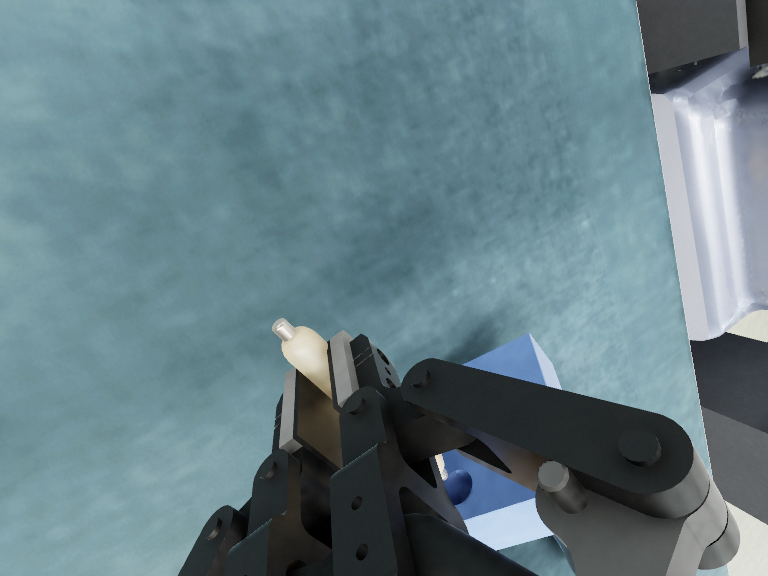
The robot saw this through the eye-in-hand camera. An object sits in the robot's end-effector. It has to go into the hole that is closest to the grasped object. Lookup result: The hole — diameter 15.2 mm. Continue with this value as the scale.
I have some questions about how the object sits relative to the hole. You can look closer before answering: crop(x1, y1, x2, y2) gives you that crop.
crop(410, 450, 510, 550)
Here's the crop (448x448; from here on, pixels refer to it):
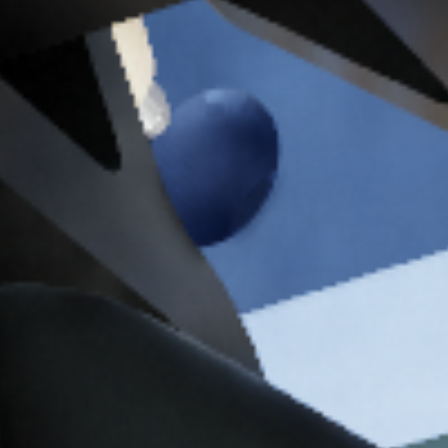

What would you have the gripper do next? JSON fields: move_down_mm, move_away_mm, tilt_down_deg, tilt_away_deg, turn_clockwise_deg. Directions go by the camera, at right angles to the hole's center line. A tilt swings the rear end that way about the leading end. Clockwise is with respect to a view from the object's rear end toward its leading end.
{"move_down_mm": -0.2, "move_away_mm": 0.5, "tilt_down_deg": 0, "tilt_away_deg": 1, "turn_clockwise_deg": 0}
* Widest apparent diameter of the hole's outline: 168 px
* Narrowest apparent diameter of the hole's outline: 128 px
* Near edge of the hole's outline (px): (259, 211)
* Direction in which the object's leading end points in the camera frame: [0.60, 0.68, 0.43]

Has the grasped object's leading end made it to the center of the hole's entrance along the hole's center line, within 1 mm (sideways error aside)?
No
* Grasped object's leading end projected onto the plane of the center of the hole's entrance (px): (211, 170)
